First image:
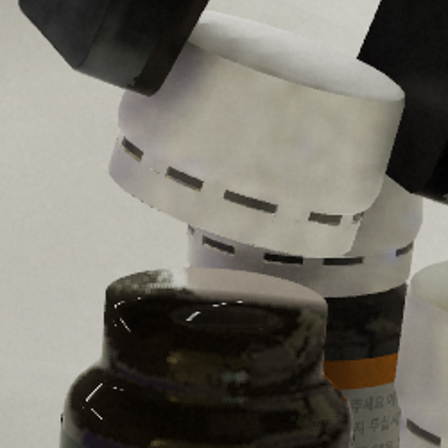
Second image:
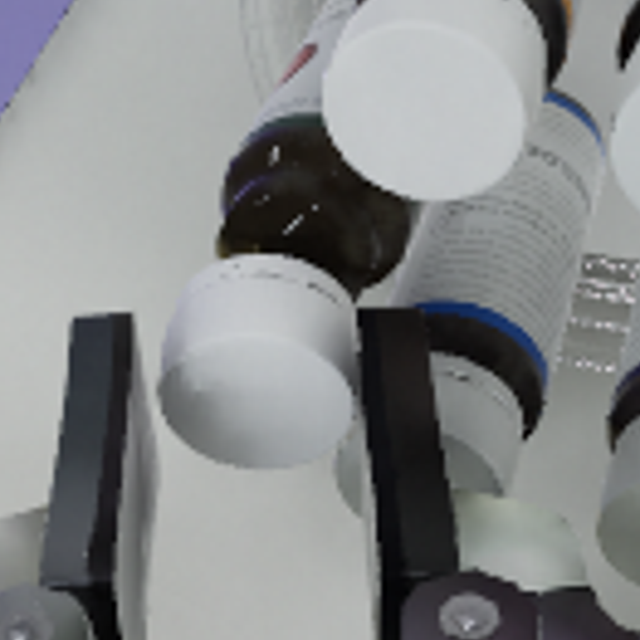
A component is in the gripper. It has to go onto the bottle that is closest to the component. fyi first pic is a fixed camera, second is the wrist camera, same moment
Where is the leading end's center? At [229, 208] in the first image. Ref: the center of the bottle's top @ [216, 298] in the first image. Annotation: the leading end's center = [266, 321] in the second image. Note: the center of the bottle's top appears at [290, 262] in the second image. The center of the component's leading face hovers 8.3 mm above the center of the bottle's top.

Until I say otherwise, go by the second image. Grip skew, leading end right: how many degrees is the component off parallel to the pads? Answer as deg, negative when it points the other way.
5
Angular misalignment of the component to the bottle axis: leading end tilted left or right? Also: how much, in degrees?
Left, 14°
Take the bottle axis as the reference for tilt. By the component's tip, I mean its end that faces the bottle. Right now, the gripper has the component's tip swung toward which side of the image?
Left
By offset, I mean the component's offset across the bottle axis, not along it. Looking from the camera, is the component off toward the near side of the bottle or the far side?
Far side
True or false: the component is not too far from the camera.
False
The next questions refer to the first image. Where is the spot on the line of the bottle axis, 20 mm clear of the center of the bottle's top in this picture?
[233, 59]
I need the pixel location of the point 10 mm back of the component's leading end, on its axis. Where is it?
[267, 92]
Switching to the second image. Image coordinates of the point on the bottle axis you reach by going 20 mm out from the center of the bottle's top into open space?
[232, 373]
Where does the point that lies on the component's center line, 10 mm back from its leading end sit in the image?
[259, 384]
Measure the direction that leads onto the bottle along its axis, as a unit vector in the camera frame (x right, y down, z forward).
[0.35, -0.43, 0.83]
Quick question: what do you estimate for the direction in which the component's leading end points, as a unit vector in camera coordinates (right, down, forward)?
[0.11, -0.49, 0.86]
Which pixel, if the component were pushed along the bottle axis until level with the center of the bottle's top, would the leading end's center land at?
[288, 277]
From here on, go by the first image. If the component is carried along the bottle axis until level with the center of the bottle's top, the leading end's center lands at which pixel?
[222, 306]
